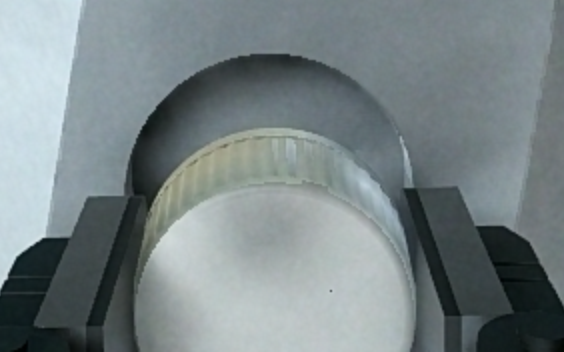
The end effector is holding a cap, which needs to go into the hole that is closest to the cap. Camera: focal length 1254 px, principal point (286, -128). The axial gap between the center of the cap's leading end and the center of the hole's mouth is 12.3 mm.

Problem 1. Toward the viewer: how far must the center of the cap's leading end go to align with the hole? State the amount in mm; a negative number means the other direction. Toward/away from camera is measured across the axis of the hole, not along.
3.3

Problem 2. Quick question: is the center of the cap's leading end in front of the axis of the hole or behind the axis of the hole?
Behind

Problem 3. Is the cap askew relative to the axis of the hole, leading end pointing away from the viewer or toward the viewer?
Toward

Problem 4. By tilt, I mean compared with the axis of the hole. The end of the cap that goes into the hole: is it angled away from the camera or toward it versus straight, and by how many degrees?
Toward the camera, 4°

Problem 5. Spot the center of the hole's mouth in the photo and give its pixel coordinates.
(269, 196)

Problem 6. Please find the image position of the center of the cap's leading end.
(273, 254)

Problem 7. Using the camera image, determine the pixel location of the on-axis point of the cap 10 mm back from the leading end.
(274, 291)

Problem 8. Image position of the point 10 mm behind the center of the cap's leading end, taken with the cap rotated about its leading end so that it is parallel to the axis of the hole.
(274, 285)

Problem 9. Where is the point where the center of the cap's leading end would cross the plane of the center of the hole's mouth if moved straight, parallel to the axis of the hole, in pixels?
(272, 220)

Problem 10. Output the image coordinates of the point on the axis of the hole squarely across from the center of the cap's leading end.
(270, 228)

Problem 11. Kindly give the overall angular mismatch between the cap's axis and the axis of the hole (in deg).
4
